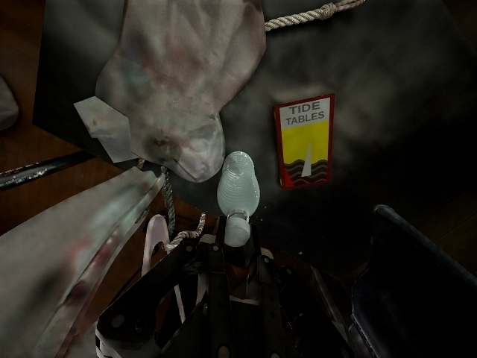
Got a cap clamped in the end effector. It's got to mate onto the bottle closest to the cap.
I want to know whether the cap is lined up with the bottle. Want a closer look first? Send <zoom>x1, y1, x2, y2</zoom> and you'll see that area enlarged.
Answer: <zoom>180, 180, 280, 280</zoom>
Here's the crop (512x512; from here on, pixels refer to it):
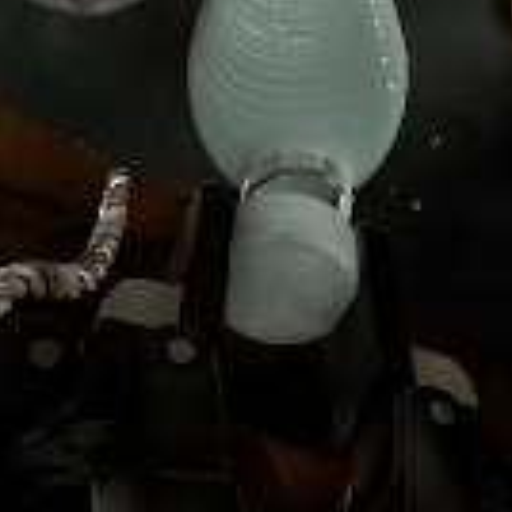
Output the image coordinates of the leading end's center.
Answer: x=283, y=249
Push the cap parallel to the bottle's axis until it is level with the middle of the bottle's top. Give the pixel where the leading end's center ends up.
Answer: x=284, y=211
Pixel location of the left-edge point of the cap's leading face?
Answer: x=211, y=249
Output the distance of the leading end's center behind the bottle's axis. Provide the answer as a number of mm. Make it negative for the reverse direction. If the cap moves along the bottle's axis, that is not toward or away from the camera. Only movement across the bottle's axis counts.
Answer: 0
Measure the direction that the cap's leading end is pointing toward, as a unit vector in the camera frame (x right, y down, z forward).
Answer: [-0.01, -0.44, 0.90]
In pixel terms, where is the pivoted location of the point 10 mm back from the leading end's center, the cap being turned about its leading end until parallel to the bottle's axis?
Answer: x=283, y=285
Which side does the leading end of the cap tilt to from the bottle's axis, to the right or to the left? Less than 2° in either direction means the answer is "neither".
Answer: neither
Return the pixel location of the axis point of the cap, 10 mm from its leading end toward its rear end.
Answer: x=283, y=286
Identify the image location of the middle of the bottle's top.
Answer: x=297, y=212
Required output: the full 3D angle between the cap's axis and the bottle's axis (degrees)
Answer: 1°
